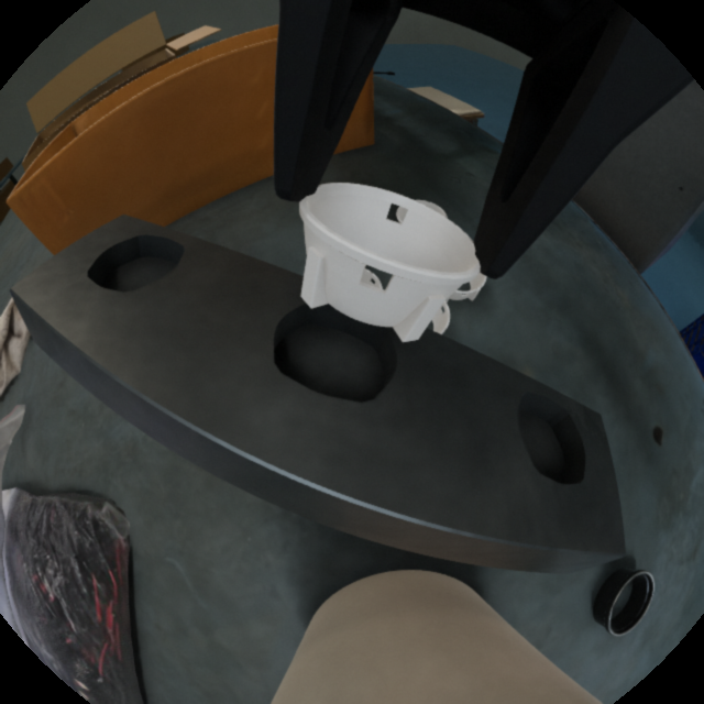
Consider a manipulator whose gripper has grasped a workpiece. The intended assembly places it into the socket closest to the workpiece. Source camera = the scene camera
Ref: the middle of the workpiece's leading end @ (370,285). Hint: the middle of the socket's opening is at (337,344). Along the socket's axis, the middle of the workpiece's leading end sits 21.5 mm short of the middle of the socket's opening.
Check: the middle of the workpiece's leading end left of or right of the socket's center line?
Right
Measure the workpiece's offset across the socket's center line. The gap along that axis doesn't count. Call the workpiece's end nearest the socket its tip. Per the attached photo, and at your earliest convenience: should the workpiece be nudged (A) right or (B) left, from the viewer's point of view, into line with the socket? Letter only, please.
B
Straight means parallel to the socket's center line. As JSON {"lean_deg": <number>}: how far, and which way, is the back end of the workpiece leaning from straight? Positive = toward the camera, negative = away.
{"lean_deg": 1.5}
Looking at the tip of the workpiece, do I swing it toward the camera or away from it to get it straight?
Toward
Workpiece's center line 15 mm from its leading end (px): (392,228)
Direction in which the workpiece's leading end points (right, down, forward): [-0.26, 0.64, 0.72]
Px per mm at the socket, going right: 3.6
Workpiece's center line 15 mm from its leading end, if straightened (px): (393,228)
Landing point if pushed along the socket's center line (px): (346,347)
